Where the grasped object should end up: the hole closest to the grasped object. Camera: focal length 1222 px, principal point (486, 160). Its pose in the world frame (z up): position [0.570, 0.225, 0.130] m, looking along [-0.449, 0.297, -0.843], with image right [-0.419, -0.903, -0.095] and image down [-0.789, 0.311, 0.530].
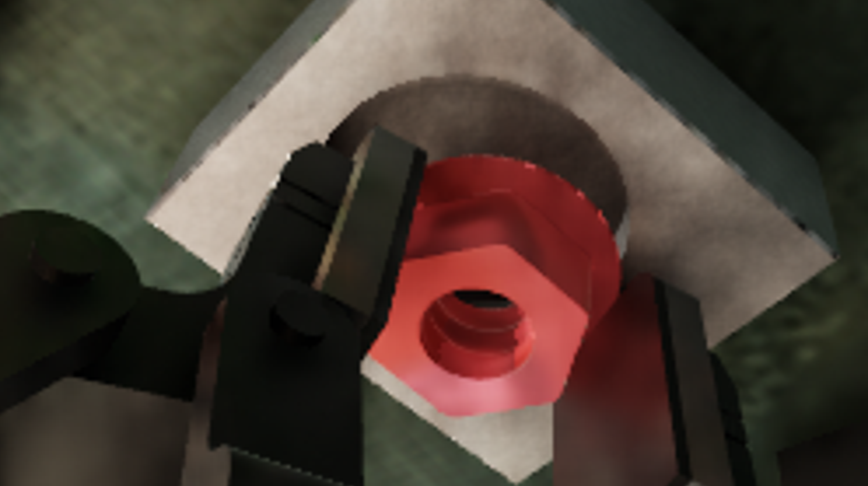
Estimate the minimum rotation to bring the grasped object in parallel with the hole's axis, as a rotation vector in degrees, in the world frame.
[-1, -1, 0]

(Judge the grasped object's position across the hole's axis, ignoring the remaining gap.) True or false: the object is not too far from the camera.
False

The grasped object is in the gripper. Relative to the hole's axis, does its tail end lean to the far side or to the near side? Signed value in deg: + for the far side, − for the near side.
-2

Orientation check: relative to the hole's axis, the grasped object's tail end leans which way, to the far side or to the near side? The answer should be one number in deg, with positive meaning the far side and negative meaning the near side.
-2

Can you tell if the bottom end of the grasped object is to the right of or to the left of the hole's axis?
Right

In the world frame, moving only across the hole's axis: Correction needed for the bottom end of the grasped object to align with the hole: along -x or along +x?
+x

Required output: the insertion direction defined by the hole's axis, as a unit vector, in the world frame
[0.00, 0.00, -1.00]

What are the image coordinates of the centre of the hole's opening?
(468, 216)

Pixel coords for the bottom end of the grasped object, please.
(486, 268)

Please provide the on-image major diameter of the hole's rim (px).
321

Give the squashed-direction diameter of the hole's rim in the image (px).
262

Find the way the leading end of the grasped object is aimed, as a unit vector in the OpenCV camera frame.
[0.09, -0.51, 0.86]

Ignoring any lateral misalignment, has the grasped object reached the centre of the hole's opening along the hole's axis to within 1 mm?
Yes

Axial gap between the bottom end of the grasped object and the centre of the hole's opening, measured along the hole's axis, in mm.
1 mm

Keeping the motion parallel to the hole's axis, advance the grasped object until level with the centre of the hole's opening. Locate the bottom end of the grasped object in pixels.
(487, 264)

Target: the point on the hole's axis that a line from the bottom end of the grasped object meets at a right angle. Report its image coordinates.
(467, 221)
